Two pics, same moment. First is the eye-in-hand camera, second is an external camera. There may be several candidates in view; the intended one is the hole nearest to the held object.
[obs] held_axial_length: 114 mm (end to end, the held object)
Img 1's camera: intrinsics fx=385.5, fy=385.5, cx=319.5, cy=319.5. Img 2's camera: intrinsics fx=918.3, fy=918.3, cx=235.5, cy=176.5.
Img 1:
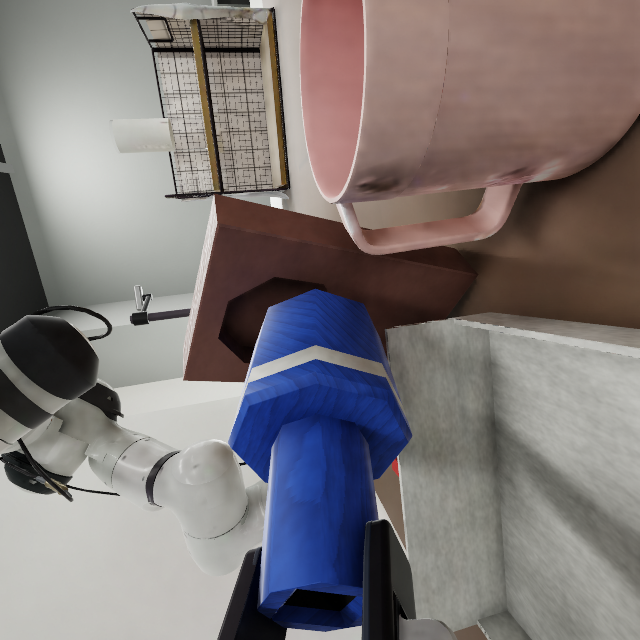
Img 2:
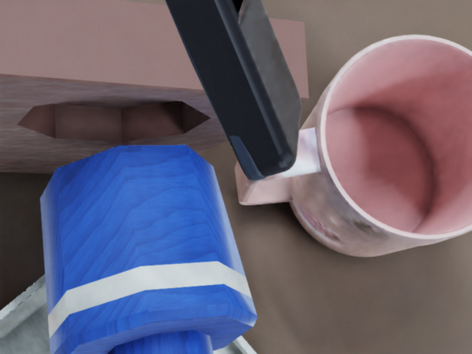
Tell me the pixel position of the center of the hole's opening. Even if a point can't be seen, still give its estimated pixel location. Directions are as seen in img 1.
[281, 326]

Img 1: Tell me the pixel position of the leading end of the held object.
[318, 341]

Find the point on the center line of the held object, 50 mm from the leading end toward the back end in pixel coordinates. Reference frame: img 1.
[319, 420]

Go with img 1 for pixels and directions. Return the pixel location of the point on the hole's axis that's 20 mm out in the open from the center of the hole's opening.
[288, 353]

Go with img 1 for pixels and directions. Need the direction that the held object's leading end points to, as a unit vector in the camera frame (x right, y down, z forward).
[-0.02, -0.59, 0.81]

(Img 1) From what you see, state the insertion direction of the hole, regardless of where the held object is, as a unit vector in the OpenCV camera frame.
[-0.24, -0.68, 0.69]

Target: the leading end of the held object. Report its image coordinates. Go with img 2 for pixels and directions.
[127, 181]

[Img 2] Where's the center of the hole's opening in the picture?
[114, 121]

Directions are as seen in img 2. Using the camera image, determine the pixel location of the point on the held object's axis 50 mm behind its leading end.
[150, 312]

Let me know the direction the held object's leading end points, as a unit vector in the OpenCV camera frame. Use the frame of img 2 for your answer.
[-0.21, -0.90, 0.38]

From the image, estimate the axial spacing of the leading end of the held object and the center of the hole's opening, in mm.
18.9 mm

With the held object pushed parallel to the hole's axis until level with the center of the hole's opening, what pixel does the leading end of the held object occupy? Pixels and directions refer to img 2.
[126, 131]

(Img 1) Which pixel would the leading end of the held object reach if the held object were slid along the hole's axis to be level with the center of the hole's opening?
[309, 316]

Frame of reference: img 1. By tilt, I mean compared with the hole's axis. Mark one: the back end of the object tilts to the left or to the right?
left

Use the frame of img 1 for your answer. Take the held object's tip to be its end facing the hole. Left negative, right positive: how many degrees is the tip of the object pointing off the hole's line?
11.4°

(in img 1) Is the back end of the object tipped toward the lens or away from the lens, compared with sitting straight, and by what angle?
Toward the lens, 10.5°

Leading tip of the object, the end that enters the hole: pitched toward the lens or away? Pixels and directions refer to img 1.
Away

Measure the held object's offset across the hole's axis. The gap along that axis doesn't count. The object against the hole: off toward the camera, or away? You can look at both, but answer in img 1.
toward the camera

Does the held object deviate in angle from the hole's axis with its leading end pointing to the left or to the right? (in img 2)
Left

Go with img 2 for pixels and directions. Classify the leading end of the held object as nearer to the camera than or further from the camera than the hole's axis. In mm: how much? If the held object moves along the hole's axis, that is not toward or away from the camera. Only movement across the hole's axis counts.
Further, 15.6 mm
